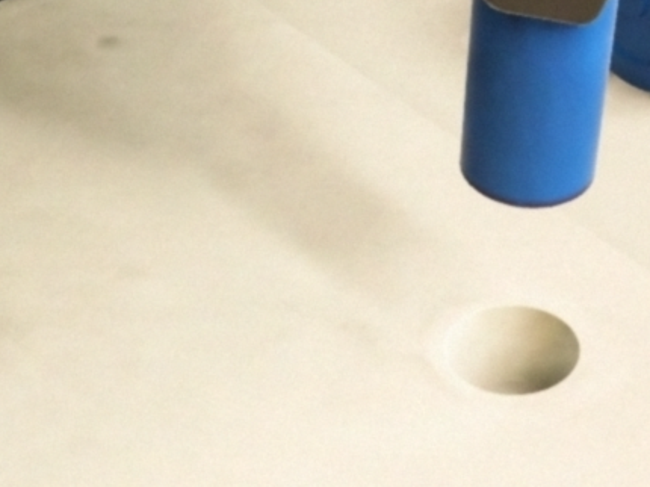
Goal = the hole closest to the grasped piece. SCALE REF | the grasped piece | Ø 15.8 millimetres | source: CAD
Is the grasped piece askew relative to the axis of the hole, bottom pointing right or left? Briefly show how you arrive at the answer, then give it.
Bottom at [526, 169]
20 mm back along its center line: [542, 24]
If it were straight, that would be at [529, 24]
The difference has a component of 12.5 px right
At about 9.11 px/mm, that's 12.5 / 9.11 = 1.4 mm
Its rear end leans asin(1.4 / 20) = 4° that way, so its bottom points left
=> Left
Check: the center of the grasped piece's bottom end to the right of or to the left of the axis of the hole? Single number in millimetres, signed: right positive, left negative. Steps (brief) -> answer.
Bottom at [526, 169], hole at [512, 348]
Gap along the axis ≈ 33.6 mm
Pushed straight in, it lands at [522, 378]
Its miss has a component of 11.1 px right
Scale that way ≈ 7.78 px/mm
Offset = 11.1 / 7.78 = 1.4 mm
=> 1.4
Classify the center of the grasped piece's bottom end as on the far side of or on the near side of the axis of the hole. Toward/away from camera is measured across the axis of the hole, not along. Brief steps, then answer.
Bottom at [526, 169], hole at [512, 348]
Gap along the axis ≈ 33.6 mm
Pushed straight in, it lands at [522, 378]
Its miss has a component of 30.3 px to the near side
Scale that way ≈ 5.27 px/mm
Offset = 30.3 / 5.27 = 5.7 mm
=> Near side
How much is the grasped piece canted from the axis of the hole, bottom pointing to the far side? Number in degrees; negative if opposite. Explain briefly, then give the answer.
If it were straight, the grasped piece would be seen about 53° from end-on
It's seen about 53° from end-on
Its rear end leans 53 - 53 = 0°
=> 0
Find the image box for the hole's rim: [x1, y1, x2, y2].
[445, 304, 577, 393]
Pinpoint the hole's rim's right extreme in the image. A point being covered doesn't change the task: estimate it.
[579, 349]
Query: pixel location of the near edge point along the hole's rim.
[511, 394]
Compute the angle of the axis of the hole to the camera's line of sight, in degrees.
48
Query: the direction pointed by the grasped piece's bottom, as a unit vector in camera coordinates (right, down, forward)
[-0.02, 0.75, 0.66]
